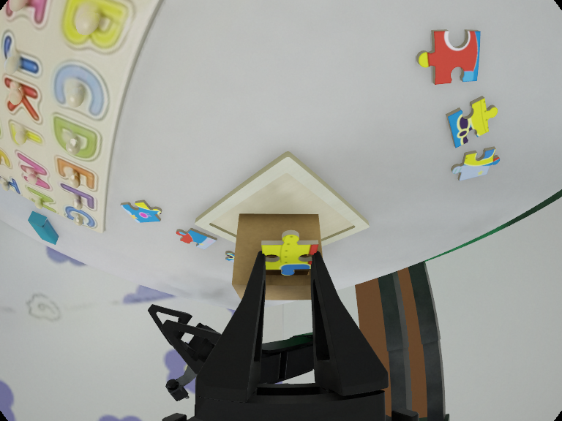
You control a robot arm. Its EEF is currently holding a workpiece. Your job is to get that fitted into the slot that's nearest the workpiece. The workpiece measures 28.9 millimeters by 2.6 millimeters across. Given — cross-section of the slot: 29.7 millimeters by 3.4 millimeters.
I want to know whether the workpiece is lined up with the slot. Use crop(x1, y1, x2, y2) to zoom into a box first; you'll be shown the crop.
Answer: crop(250, 210, 350, 310)
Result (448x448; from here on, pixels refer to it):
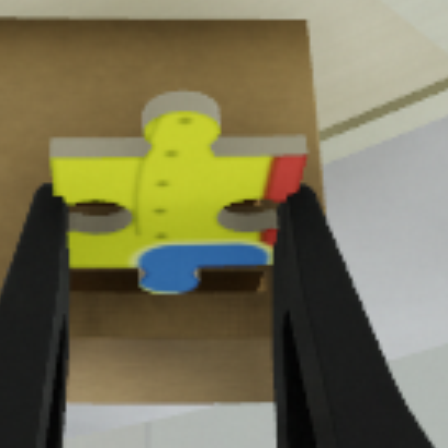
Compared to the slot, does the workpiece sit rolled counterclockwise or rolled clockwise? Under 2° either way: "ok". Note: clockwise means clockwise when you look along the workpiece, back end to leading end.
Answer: ok
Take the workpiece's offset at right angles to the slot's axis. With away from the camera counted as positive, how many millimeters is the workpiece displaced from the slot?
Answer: -2.7 mm
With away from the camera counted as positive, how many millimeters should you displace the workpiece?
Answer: 2.7 mm
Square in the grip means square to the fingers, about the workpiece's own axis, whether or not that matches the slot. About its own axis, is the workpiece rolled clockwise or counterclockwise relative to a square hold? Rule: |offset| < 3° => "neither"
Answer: neither
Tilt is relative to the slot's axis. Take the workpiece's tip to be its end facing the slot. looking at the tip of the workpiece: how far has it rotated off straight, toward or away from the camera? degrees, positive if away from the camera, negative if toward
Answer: -4°
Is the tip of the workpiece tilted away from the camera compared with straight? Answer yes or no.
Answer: no
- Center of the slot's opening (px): [165, 282]
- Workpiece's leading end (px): [167, 286]
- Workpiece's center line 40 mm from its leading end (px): [180, 138]
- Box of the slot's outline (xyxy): [64, 270, 265, 292]
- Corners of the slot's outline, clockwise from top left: [65, 270], [264, 271], [265, 292], [64, 292]
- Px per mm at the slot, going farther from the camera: 6.2
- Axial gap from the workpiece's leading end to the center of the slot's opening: 5.6 mm
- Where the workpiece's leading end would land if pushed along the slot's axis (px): [166, 299]
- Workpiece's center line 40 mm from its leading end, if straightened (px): [180, 161]
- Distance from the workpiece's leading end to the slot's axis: 2.7 mm
